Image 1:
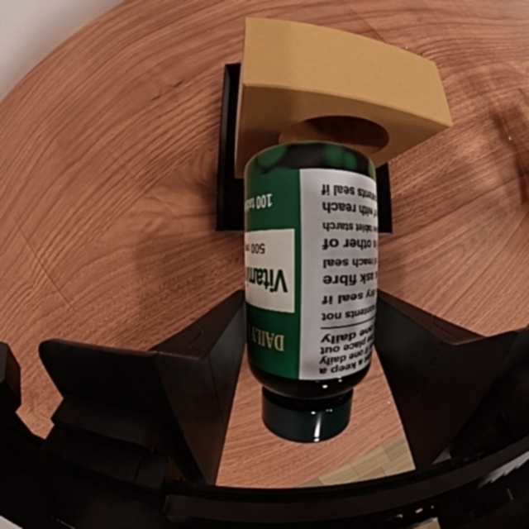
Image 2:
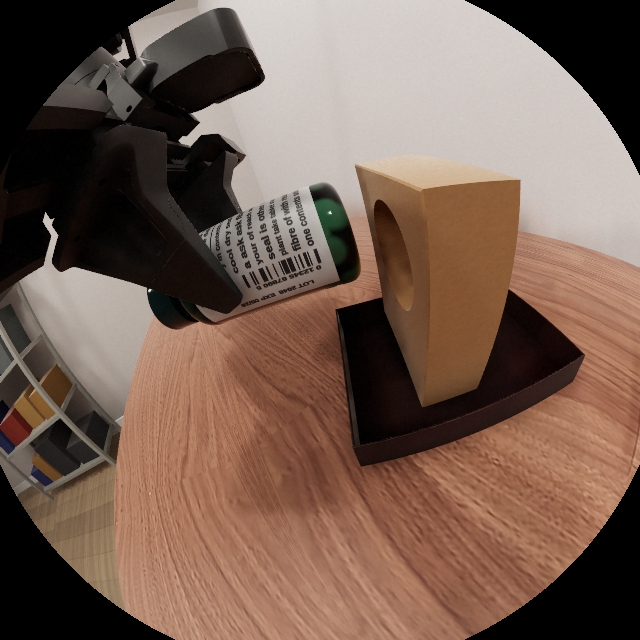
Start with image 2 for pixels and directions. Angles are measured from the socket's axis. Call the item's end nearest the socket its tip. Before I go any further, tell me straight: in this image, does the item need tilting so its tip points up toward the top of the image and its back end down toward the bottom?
No

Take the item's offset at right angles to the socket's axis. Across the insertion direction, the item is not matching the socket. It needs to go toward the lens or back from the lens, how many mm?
Toward the lens, 9.7 mm.

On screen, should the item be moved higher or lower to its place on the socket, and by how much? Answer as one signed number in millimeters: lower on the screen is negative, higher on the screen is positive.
-16.9 mm

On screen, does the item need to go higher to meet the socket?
No

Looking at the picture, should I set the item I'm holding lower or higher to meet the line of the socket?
lower
